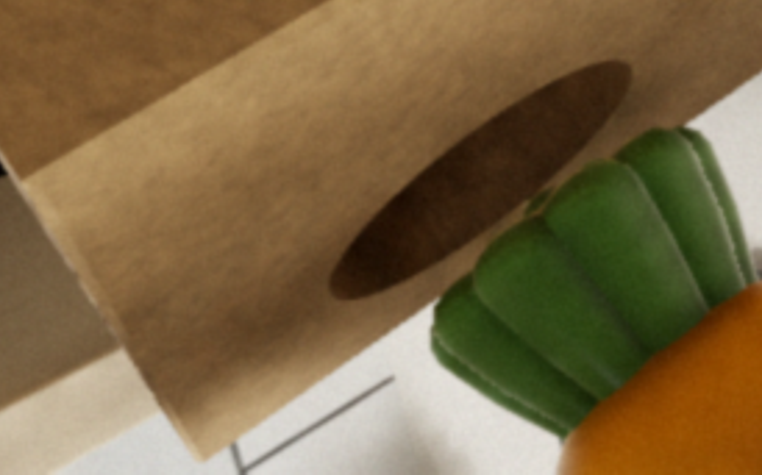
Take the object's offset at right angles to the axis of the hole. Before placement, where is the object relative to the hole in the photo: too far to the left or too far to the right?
It's too far to the right.
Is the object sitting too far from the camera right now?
Yes
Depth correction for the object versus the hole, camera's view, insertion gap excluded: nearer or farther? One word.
nearer
